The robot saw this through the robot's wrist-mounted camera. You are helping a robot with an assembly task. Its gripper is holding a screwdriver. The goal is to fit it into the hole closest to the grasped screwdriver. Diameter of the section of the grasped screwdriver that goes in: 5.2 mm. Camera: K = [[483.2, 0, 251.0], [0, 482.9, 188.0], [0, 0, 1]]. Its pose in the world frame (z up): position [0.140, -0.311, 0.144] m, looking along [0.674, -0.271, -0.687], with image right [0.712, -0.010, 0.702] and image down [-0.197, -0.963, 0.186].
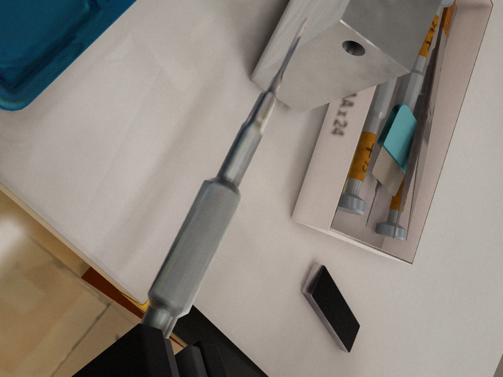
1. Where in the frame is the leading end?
[307, 18]
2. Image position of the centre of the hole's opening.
[353, 48]
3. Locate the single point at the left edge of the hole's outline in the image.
[342, 43]
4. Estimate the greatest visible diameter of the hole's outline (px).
24 px
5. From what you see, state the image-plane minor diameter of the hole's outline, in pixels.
13 px
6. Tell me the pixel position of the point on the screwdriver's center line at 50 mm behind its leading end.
[230, 174]
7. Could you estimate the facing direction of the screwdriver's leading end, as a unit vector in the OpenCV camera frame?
[0.42, -0.89, 0.20]
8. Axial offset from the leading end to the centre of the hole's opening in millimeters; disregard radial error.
1.4 mm
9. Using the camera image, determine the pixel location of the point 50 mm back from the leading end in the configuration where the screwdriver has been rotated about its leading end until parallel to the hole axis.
[229, 173]
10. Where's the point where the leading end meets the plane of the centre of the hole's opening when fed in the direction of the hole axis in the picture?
[309, 14]
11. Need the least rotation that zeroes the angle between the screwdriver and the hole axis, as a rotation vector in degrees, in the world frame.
[0, 0, 0]
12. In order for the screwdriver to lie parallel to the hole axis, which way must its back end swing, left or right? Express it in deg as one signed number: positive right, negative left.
0
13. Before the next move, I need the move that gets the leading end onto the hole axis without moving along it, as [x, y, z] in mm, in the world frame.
[12.2, -9.4, 7.1]
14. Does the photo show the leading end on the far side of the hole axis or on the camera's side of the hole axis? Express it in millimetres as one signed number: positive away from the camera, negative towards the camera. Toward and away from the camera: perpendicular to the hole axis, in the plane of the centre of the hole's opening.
-6.2
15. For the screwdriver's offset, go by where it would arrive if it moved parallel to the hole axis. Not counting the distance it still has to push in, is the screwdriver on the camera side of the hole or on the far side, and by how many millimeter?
On the camera side, 6.2 mm.
